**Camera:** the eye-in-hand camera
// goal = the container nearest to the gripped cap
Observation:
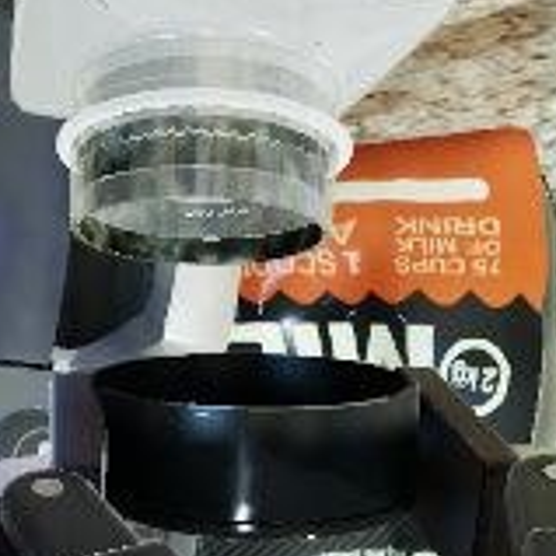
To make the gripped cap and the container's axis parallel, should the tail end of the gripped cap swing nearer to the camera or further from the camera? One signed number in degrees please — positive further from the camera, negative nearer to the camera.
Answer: -17
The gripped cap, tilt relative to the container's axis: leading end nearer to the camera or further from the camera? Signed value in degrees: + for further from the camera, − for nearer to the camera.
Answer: -17
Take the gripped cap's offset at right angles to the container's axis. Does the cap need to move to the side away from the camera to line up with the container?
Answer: Yes
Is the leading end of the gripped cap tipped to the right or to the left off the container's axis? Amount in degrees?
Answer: left, 1 degree
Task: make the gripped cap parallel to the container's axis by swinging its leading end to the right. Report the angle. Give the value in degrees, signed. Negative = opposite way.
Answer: 1
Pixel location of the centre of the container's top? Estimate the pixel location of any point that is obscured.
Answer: (199,235)
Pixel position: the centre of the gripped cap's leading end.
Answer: (249,376)
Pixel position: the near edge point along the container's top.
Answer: (196,194)
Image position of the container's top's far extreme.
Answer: (201,266)
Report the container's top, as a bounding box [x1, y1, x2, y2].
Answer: [71, 195, 331, 266]
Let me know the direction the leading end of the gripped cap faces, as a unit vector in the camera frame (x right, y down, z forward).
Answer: [-0.01, -1.00, -0.09]
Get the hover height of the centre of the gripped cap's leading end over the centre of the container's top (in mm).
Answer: 28.0 mm
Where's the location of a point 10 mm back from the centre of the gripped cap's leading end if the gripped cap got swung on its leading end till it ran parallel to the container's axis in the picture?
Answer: (247,436)
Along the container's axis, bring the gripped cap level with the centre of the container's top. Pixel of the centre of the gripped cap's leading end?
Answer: (252,216)
